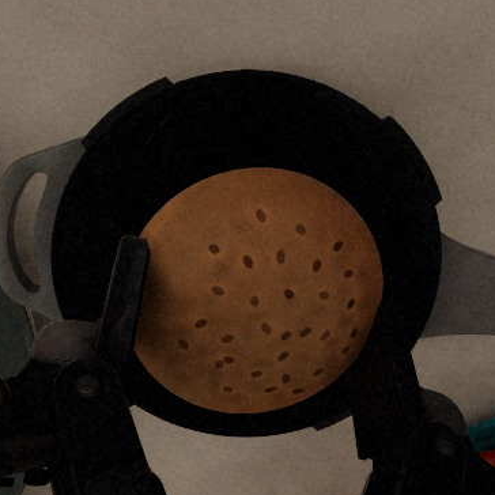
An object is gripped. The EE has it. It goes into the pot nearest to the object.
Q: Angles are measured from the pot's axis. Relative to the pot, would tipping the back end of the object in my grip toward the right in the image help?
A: No

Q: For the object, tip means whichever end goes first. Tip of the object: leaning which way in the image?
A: Left

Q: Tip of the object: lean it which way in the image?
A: Right

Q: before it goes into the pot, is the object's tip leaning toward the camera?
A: yes

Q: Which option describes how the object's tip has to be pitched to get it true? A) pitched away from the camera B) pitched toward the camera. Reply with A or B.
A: A

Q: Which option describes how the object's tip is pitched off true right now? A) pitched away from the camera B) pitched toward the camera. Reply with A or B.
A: B

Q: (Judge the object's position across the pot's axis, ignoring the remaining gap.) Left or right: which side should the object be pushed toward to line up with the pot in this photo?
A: left

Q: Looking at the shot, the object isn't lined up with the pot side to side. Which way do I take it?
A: Left

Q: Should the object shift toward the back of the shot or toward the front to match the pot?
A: Toward the back

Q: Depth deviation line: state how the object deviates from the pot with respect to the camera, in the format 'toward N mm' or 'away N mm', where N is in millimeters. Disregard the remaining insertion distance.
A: toward 1 mm
